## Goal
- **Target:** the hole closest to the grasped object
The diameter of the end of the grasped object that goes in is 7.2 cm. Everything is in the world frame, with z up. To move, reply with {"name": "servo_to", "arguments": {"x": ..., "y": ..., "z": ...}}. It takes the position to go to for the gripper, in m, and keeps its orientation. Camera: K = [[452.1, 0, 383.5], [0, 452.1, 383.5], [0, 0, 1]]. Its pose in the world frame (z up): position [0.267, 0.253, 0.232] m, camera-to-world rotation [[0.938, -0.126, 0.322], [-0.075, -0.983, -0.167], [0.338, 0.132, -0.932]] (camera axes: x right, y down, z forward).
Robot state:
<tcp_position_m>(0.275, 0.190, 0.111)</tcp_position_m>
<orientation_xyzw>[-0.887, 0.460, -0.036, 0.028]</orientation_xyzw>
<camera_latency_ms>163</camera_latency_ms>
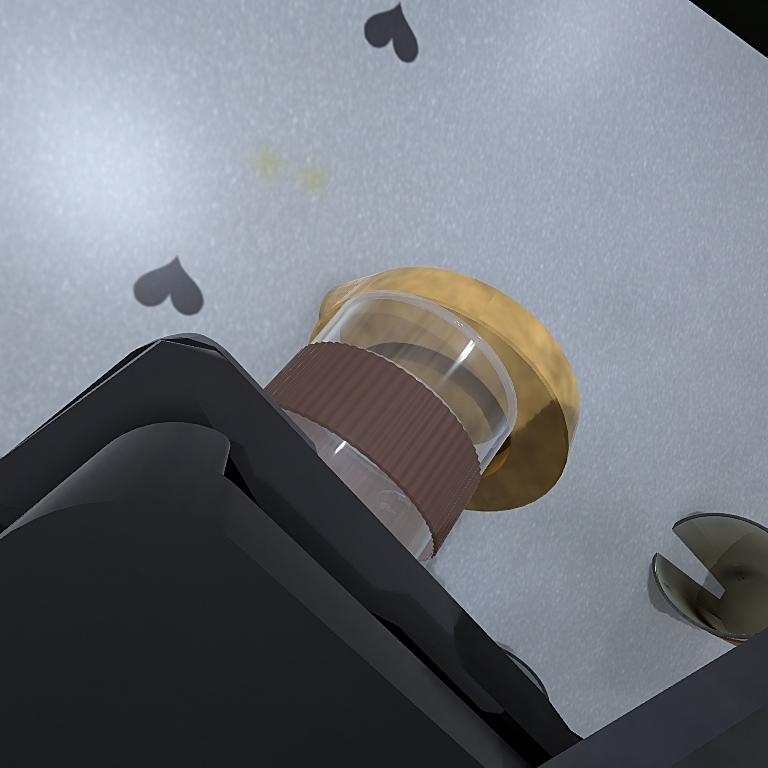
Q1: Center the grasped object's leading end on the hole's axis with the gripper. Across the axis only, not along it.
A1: {"name": "servo_to", "arguments": {"x": 0.278, "y": 0.166, "z": 0.095}}
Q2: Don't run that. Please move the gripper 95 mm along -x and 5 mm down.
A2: {"name": "servo_to", "arguments": {"x": 0.180, "y": 0.190, "z": 0.106}}
